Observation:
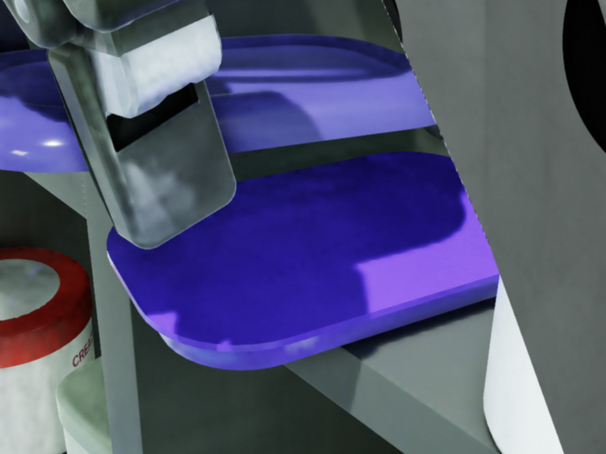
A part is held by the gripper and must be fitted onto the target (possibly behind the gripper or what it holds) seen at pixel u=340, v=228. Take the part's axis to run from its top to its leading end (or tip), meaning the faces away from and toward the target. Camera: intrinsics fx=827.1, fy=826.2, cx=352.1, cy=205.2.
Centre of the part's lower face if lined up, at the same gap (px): [347, 95]
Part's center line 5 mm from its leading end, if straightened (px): [209, 81]
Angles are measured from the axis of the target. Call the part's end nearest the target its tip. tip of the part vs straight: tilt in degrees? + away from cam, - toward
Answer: -6°
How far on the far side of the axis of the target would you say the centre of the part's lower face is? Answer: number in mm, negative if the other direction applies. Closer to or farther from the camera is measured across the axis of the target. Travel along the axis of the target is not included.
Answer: -6.7
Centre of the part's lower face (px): [209, 102]
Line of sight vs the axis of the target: 60 degrees
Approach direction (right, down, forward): [-0.05, 0.88, 0.47]
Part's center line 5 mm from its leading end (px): [209, 80]
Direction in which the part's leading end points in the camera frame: [-0.05, 0.93, 0.37]
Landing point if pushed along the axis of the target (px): [213, 240]
